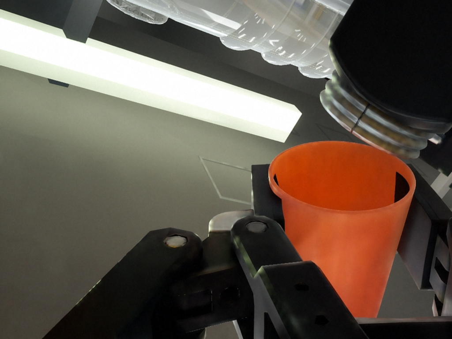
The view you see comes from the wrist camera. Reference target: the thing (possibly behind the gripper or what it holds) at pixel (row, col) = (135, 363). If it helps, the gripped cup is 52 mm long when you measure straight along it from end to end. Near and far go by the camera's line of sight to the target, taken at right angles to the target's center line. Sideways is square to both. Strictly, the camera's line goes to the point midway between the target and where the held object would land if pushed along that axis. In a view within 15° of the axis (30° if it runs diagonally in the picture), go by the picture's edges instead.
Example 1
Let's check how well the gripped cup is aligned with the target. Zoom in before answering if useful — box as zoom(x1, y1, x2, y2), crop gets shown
zoom(182, 50, 452, 320)
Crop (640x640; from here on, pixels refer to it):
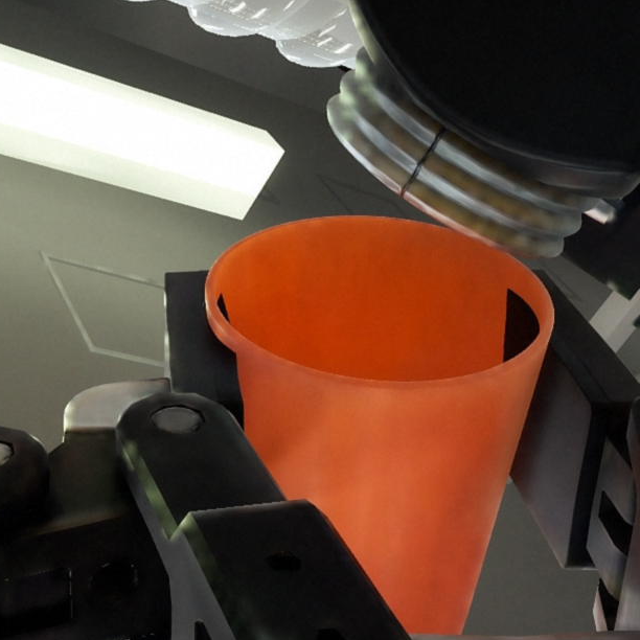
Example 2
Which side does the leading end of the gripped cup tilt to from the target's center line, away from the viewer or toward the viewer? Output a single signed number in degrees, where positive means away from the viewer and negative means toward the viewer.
-14
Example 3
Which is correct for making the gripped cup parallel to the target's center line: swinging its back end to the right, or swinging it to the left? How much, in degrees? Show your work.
Leading end at (376, 287)
30 mm back along its center line: (358, 490)
If it were straight, that would be at (248, 472)
The difference has a component of 102.0 px to the right
At about 7.95 px/mm, that's 102.0 / 7.95 = 12.8 mm
Its back end leans asin(12.8 / 30) = 25° that way, so its leading end points to the left
=> 25° left
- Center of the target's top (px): (430, 202)
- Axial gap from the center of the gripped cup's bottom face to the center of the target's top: 12.1 mm
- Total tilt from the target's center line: 29°
